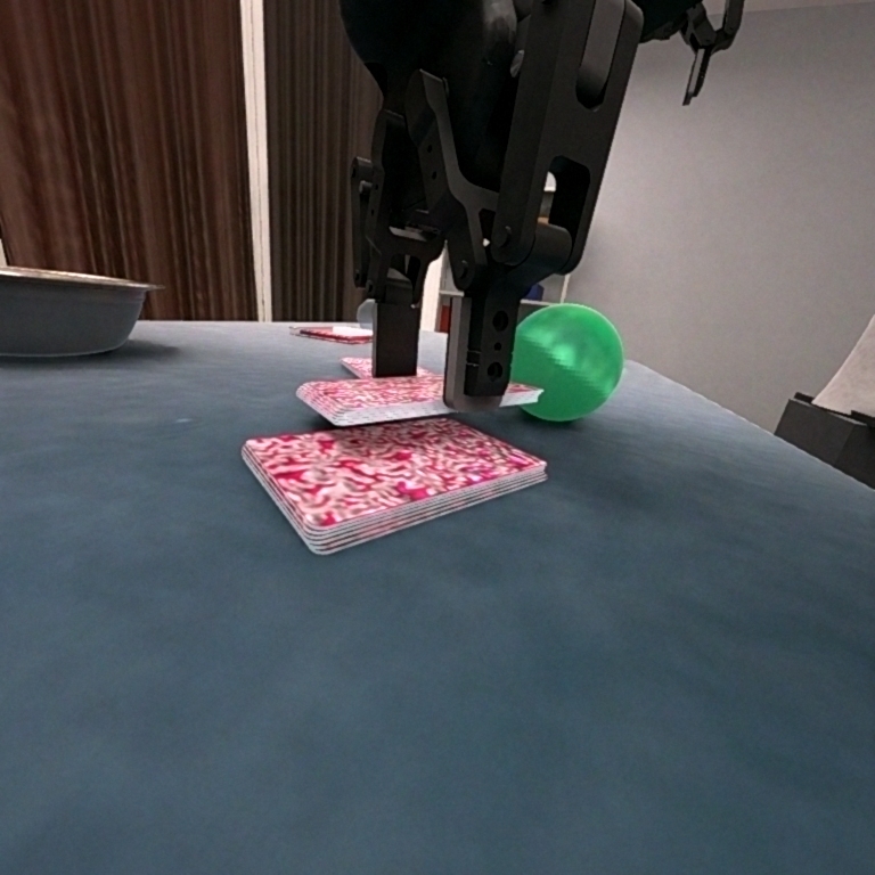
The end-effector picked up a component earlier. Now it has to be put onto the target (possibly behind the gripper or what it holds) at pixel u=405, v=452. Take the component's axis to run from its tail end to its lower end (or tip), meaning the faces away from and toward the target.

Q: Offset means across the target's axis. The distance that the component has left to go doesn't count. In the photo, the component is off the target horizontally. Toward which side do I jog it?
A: The left side

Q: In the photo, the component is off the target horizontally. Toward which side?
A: The right side

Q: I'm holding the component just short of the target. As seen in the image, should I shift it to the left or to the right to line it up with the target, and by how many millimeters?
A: To the left, 2.4 mm

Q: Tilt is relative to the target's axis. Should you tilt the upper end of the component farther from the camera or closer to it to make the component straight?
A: closer

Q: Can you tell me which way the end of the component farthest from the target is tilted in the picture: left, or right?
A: Left

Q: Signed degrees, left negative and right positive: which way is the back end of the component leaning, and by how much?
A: -5°

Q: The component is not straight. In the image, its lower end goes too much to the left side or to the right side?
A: right

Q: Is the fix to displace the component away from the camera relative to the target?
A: No
